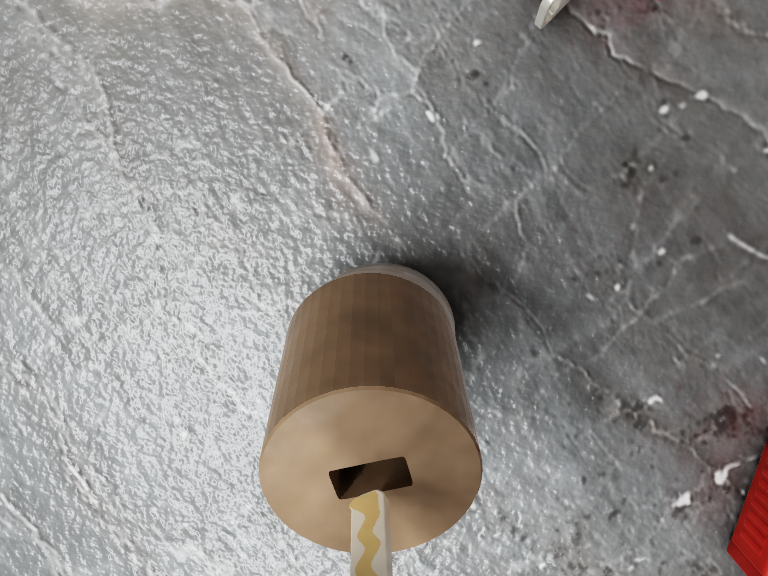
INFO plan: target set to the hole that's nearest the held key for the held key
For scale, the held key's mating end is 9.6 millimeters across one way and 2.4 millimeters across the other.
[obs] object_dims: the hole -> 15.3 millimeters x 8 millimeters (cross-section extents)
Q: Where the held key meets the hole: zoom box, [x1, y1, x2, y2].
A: [280, 386, 470, 576]
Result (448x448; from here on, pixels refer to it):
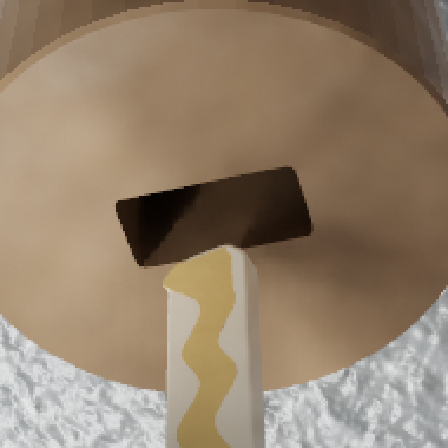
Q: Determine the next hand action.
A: Turn the held key 12° clockwise, as seen from its back end. Then push it straight in.
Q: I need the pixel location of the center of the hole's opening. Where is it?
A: (214, 218)
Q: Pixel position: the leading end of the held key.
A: (209, 259)
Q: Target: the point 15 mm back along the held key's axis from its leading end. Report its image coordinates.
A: (211, 419)
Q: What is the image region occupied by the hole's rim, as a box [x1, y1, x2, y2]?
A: [111, 164, 315, 269]
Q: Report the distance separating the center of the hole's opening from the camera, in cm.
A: 12.9 cm
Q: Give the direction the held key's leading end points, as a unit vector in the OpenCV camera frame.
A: [-0.03, -0.47, 0.88]
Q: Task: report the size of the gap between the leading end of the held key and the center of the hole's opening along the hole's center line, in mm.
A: 5 mm
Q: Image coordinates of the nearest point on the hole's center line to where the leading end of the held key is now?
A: (214, 259)
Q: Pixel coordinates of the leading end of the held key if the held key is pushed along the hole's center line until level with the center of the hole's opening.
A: (209, 218)
